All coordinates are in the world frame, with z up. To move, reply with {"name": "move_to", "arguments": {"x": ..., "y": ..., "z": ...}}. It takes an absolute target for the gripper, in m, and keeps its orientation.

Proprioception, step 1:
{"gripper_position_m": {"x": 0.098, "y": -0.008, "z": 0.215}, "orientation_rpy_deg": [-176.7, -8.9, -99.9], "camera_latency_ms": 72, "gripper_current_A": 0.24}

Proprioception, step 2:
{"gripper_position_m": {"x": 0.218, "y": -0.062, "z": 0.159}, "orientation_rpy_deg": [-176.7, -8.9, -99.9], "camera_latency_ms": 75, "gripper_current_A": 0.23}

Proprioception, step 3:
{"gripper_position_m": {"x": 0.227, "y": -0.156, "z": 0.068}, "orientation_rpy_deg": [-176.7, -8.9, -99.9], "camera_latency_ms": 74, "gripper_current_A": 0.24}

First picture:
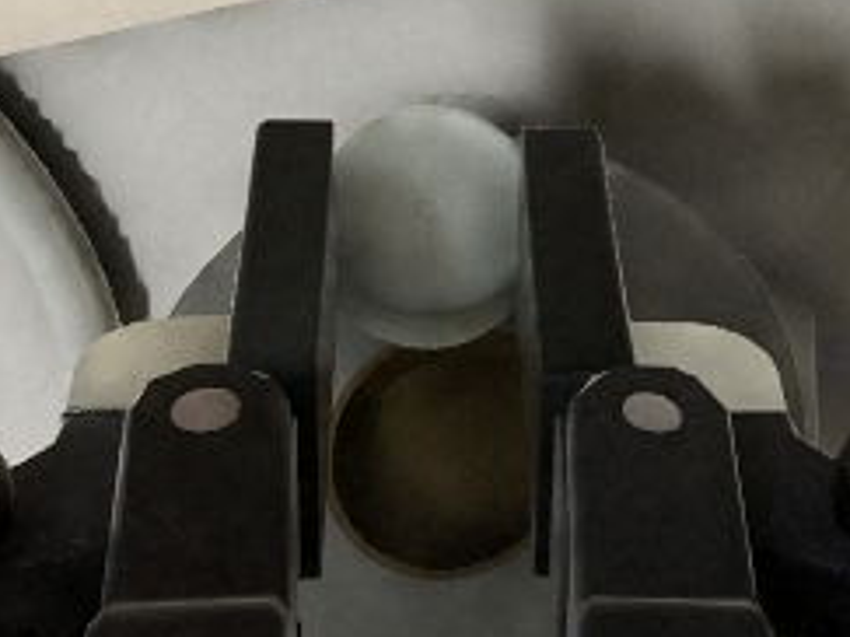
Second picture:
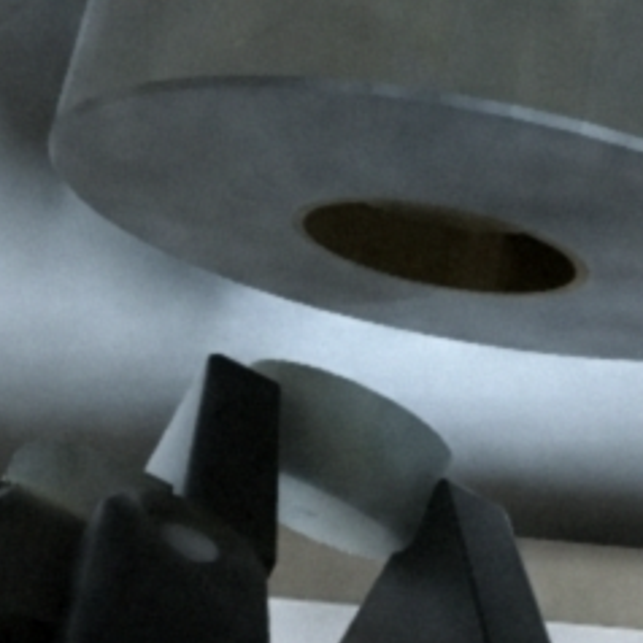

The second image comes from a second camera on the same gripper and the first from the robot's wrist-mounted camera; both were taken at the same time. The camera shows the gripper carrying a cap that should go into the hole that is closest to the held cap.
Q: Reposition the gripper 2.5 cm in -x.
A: {"name": "move_to", "arguments": {"x": 0.202, "y": -0.156, "z": 0.068}}
